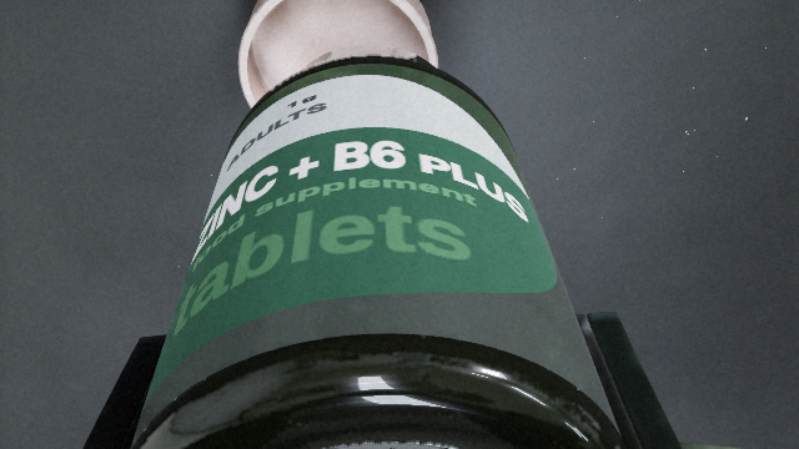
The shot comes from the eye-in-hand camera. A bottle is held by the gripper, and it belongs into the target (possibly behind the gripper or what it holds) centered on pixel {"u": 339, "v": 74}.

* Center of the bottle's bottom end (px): (370, 135)
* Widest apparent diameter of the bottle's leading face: 191 px
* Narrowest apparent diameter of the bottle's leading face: 171 px
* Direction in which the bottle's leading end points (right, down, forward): [-0.04, -0.56, 0.83]
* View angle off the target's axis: 25°
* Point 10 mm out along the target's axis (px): (337, 91)
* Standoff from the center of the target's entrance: 21.4 mm
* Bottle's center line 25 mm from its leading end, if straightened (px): (369, 191)
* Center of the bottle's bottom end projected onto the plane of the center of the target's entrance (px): (371, 96)
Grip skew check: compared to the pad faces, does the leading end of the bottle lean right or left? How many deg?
1° left
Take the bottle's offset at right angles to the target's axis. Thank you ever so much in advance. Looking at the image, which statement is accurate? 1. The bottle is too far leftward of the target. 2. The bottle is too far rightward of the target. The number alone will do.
2
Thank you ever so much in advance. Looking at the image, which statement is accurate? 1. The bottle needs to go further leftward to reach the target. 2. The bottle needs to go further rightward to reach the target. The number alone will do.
1
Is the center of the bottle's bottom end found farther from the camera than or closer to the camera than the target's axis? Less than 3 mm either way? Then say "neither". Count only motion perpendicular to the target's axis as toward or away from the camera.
Farther
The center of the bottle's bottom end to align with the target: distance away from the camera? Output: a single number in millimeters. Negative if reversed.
-5.9
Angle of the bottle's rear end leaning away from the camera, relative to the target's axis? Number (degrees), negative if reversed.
-3
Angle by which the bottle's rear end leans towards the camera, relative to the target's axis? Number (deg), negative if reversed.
+3
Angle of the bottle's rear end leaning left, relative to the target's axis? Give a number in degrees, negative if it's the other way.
-1
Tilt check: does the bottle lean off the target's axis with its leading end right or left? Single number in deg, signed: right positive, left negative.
-1
